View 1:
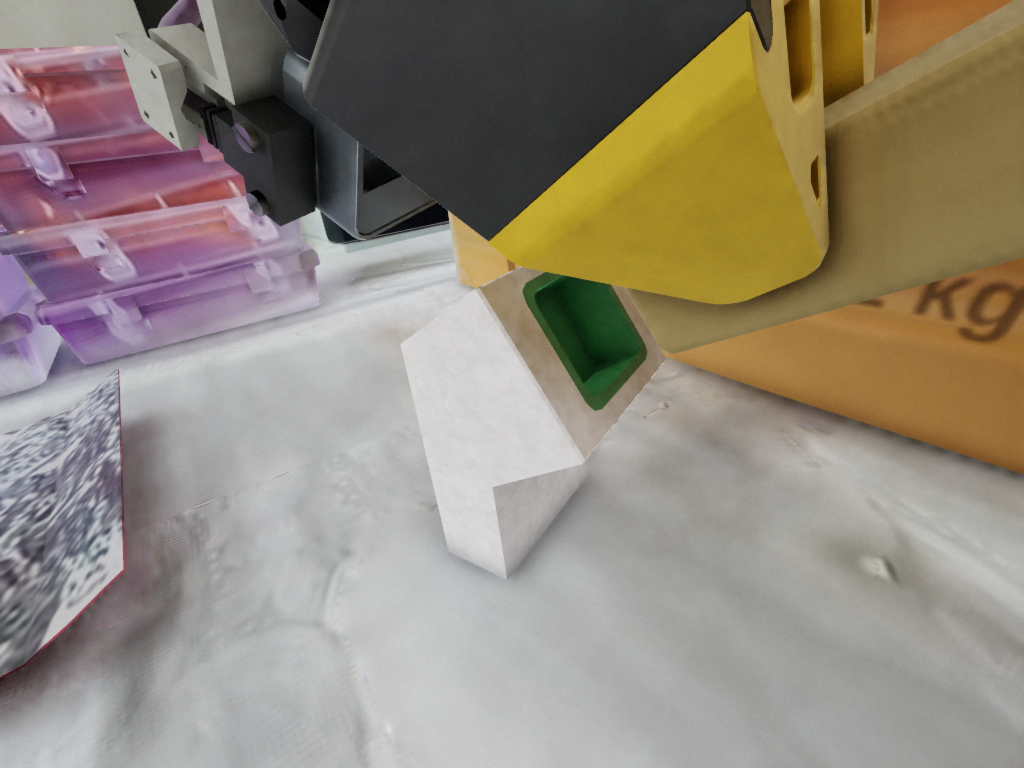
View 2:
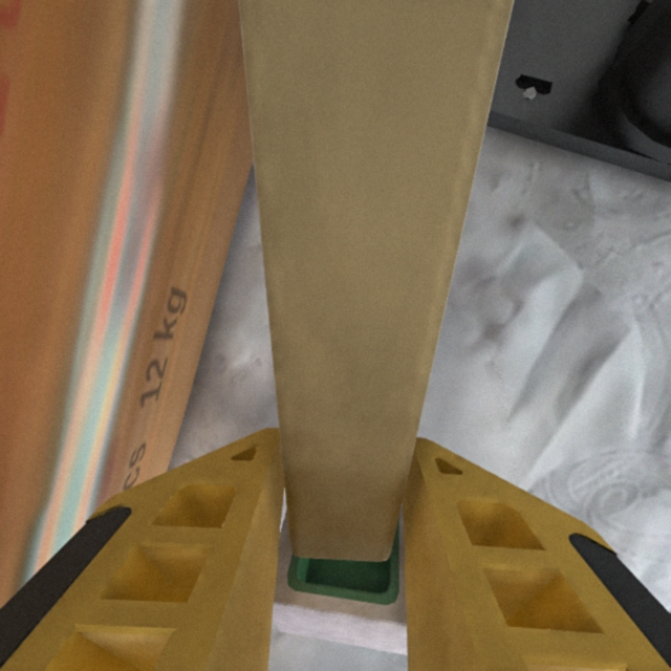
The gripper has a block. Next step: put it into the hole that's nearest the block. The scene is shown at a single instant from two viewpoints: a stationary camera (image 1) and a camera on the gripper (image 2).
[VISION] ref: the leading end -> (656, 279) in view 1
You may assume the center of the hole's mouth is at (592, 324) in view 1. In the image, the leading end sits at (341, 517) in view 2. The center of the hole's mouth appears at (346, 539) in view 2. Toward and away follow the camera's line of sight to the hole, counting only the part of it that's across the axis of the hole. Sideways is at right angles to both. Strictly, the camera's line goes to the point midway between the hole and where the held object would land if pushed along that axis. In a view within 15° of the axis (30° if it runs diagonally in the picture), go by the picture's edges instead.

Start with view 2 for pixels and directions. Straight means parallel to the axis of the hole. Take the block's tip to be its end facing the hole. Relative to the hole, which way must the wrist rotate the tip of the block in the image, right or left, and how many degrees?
Right, 8 degrees

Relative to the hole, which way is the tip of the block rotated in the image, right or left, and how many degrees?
Left, 8 degrees

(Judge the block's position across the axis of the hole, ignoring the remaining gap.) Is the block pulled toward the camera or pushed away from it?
pulled

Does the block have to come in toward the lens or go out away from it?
out

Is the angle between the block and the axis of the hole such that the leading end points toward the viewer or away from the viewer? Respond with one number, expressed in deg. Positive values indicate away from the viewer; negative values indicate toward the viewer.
-1

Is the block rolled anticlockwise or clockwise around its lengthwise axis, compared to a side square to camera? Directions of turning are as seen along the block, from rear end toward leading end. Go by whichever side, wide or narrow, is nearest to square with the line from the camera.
Anticlockwise

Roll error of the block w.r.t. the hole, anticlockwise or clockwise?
Anticlockwise

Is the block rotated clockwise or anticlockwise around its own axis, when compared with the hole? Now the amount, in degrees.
7° anticlockwise

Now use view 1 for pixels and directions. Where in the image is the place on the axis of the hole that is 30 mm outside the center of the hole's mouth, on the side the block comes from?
(715, 261)

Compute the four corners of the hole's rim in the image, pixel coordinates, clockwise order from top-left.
(529, 294), (590, 258), (642, 349), (594, 402)

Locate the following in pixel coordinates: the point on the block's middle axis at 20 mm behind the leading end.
(756, 237)

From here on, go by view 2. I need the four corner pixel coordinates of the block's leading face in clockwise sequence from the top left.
(302, 479), (381, 482), (388, 565), (291, 559)

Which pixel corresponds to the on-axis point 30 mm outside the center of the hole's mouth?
(336, 487)

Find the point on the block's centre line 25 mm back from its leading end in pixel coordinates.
(344, 460)

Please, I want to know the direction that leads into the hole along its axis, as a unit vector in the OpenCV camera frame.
[0.11, 0.82, 0.56]

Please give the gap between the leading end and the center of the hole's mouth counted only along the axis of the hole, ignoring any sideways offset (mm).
18.6

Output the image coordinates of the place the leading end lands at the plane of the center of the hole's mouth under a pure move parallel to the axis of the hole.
(346, 547)

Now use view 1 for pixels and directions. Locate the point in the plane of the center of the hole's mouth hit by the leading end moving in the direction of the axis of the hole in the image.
(586, 316)

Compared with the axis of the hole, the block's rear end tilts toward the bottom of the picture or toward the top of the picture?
Down

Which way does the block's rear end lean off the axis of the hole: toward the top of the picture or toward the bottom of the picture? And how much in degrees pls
5° down
